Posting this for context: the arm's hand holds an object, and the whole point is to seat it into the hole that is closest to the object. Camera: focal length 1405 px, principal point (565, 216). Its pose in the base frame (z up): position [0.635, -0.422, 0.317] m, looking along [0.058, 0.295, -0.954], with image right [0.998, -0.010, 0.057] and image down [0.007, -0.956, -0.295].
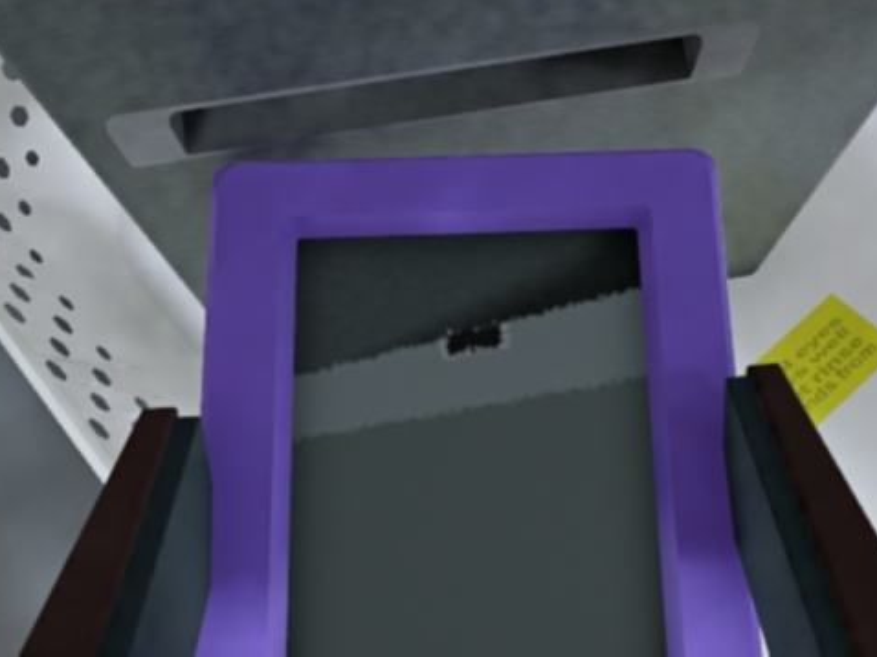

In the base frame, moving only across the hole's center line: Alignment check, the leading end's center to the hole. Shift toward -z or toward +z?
+z

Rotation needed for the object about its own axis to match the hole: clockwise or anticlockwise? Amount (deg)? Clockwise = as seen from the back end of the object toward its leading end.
1° clockwise

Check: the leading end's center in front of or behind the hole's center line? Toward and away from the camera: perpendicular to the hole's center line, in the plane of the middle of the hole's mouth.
behind

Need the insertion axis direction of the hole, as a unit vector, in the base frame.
[-0.17, 0.98, 0.00]

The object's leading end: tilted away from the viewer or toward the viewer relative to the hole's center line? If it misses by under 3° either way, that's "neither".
away

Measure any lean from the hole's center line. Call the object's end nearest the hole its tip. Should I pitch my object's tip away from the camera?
No.

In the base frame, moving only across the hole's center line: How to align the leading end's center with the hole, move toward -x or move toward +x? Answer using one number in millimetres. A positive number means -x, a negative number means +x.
2

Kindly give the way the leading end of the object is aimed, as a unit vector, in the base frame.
[-0.03, 1.00, -0.08]
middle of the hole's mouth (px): (442, 95)
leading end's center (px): (466, 168)
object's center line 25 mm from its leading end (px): (470, 335)
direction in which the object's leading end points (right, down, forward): [-0.05, -0.93, 0.37]
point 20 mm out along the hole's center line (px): (465, 231)
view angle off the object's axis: 66°
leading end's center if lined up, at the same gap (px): (451, 146)
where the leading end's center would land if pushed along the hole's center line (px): (458, 119)
